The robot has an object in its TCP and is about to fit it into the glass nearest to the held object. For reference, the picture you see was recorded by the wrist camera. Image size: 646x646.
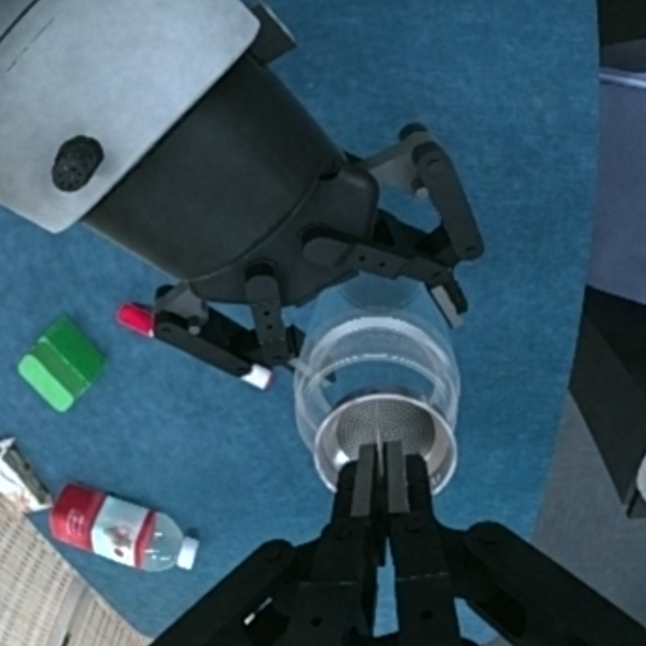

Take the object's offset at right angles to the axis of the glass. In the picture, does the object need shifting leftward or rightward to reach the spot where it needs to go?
It needs shifting leftward.

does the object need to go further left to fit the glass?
yes

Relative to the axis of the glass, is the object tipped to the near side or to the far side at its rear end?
Near side

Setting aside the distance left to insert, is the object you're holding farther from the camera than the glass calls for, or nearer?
Farther

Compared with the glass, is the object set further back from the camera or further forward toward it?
Further back

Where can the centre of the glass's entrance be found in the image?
(376, 423)

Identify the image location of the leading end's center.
(385, 434)

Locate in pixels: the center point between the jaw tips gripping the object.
(385, 475)

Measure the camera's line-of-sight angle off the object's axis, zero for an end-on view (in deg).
34

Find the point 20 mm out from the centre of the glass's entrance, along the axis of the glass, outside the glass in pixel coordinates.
(374, 458)

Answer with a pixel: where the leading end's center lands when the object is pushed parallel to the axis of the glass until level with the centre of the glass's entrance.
(385, 427)
